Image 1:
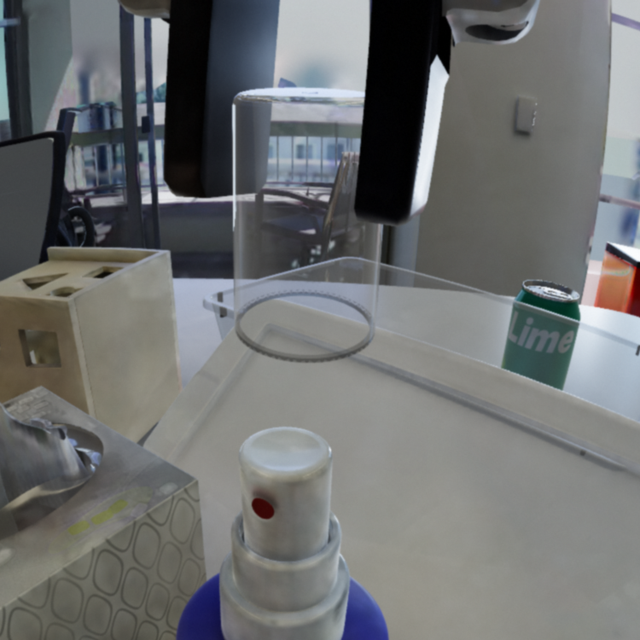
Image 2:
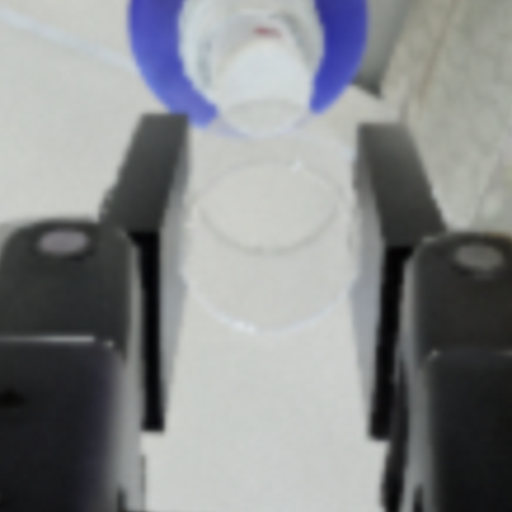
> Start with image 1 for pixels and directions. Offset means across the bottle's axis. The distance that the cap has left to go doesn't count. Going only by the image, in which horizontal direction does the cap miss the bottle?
Rightward
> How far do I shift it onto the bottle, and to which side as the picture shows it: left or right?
3 mm to the left
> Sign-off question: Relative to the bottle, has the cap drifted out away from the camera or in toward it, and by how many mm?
Out away from the camera, 7 mm
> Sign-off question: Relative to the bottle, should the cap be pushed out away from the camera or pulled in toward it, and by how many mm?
In toward the camera, 7 mm
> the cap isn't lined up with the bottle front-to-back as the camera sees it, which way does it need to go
forward, toward the camera
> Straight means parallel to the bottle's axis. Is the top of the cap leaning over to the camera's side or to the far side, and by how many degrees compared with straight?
To the camera's side, 8.0 degrees.
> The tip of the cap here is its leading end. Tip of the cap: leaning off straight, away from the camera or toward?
Away
